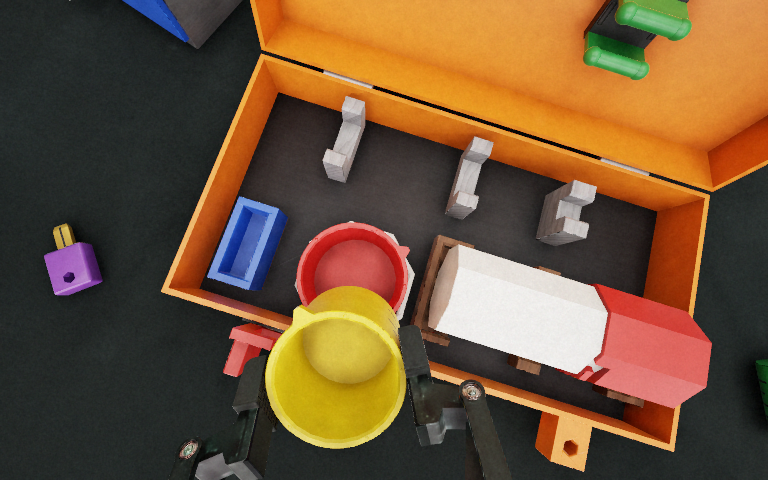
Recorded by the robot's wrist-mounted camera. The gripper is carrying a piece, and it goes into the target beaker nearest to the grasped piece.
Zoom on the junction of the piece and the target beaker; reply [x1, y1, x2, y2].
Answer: [110, 130, 460, 480]
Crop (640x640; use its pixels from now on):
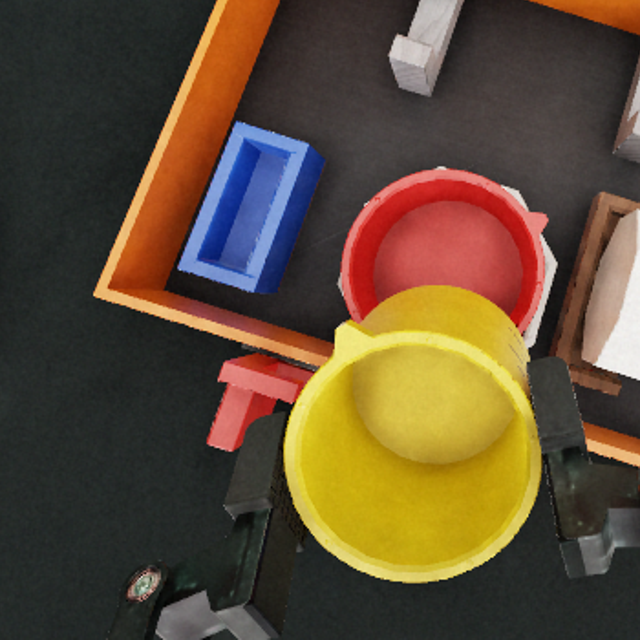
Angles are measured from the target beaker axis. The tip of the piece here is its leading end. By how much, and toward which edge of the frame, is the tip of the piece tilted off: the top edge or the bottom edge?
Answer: 13° toward the top edge
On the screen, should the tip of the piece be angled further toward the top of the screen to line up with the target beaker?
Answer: No
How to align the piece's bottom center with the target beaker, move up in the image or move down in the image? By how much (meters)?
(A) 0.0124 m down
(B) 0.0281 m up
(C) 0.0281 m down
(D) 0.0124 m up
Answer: B
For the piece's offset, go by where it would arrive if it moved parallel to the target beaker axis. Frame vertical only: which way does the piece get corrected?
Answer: Toward the top
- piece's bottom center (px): x=437, y=377
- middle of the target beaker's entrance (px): x=443, y=268
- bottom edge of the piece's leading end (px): x=438, y=468
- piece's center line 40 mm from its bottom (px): x=415, y=451
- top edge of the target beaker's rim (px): x=445, y=177
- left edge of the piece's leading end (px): x=343, y=376
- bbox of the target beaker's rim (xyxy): [350, 177, 535, 363]
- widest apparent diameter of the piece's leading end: 188 px
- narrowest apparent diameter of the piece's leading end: 183 px
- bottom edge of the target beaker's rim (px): x=442, y=364
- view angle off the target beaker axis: 4°
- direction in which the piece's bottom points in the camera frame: [0.00, -0.06, 1.00]
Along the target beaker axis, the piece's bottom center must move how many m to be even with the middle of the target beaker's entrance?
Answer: Can't tell exactly when looking along the axis: about 0.0000 to 0.0160 m. A side view would settle it.
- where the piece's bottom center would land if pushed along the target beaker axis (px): x=439, y=374
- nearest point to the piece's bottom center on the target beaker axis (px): x=442, y=267
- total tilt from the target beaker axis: 13°
